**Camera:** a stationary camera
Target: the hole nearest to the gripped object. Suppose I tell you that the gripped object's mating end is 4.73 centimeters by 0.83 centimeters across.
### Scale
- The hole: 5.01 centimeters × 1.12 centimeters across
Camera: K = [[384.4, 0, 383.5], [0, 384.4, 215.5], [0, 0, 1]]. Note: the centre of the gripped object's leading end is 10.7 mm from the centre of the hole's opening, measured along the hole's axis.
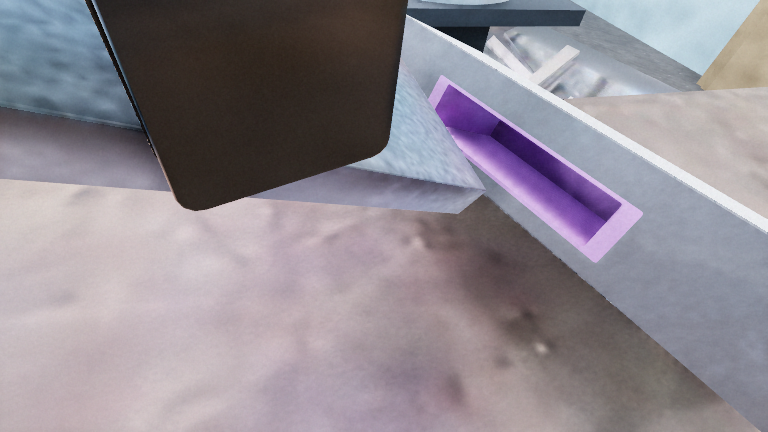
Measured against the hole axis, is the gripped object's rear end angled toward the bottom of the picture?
No

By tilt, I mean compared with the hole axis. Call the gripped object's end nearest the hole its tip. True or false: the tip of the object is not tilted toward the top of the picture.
True

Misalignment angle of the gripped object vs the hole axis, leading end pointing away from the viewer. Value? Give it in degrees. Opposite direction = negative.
1

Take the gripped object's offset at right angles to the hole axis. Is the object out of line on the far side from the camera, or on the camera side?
On the far side from the camera, 17 mm.

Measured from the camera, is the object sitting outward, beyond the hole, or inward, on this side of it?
Outward

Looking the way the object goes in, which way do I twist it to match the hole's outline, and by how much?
Counterclockwise, 15°

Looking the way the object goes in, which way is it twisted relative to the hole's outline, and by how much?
Clockwise, 15°

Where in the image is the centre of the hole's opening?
(507, 155)

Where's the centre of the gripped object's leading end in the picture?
(425, 123)

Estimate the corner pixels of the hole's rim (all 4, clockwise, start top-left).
(448, 83), (622, 204), (582, 248), (427, 122)

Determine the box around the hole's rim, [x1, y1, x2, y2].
[427, 83, 622, 248]

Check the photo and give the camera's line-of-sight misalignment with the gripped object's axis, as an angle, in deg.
40 degrees

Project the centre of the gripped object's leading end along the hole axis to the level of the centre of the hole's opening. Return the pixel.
(451, 129)

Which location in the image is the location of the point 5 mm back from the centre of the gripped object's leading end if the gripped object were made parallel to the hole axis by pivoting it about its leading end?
(411, 120)

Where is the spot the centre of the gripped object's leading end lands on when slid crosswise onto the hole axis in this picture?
(482, 151)
